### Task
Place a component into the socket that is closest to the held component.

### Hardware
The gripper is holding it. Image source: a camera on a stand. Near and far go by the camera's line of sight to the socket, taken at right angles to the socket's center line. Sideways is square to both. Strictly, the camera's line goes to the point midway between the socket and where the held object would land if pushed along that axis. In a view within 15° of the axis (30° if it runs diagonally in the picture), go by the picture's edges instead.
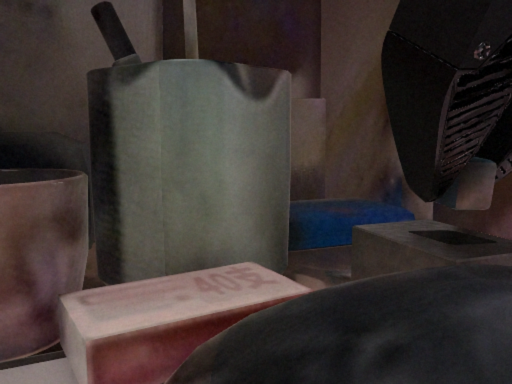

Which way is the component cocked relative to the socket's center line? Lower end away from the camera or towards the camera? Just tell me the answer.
Away
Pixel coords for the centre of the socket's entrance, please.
(450, 236)
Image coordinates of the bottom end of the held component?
(452, 203)
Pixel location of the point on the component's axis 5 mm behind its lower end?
(454, 188)
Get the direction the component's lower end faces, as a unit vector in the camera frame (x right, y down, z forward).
[-0.05, 0.97, 0.23]
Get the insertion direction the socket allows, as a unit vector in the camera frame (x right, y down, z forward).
[0.01, 0.99, 0.13]
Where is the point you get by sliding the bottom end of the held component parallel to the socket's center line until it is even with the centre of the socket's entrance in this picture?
(450, 236)
